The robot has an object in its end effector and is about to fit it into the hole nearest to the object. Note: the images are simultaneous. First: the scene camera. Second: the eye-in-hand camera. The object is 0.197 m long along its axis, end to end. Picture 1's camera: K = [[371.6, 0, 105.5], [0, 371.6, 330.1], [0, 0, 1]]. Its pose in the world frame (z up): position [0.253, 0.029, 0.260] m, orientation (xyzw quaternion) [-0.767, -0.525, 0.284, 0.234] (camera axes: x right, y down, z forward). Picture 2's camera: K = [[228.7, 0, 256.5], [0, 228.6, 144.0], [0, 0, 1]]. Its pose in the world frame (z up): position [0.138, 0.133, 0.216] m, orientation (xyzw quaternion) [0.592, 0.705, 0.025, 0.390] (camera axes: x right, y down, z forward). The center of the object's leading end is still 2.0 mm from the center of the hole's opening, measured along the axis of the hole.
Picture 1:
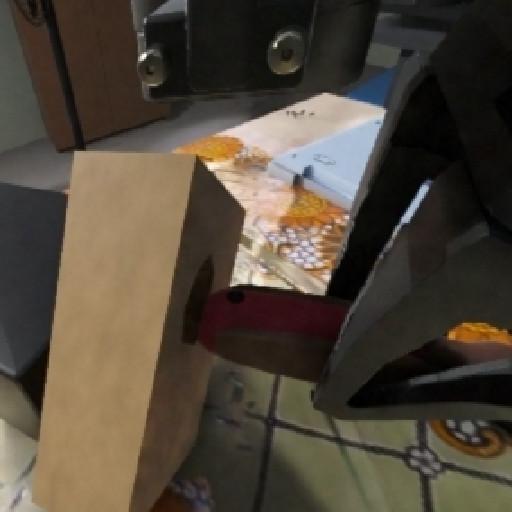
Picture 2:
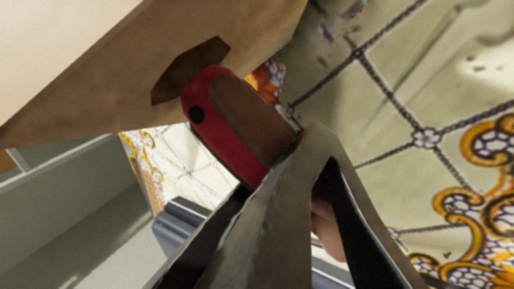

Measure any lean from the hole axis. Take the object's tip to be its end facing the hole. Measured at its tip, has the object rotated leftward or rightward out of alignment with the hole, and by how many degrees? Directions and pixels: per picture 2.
Leftward, 5.9°
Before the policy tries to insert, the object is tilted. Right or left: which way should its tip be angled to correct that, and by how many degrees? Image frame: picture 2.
Right, 5.9 degrees
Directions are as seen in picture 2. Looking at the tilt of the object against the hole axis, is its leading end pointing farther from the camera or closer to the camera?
Farther
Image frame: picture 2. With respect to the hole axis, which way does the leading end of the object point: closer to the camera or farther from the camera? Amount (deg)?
1.7 deg farther
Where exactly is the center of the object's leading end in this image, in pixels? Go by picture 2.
[197, 81]
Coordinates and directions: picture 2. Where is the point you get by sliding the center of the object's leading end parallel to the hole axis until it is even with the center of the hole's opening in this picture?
[193, 76]
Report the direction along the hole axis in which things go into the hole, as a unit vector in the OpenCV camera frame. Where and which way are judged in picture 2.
[-0.61, -0.79, -0.11]
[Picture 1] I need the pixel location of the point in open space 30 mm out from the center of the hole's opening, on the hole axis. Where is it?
[287, 321]
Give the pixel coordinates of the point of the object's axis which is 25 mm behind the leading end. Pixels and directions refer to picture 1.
[274, 332]
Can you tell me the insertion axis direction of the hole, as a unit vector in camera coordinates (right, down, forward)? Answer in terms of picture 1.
[-0.87, -0.23, 0.44]
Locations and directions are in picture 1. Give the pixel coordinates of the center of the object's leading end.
[201, 318]
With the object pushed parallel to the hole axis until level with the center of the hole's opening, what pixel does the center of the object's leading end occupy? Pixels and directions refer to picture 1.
[195, 317]
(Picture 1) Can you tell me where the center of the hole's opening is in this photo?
[199, 303]
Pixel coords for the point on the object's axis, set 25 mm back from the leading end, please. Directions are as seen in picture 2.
[244, 130]
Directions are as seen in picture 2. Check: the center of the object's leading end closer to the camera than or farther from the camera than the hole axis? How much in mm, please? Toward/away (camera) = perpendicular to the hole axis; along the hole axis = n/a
5 mm farther
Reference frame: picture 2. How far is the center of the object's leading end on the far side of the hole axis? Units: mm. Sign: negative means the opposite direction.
5
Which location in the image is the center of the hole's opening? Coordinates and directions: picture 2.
[190, 73]
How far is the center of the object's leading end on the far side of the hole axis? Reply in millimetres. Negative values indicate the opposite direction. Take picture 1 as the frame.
0
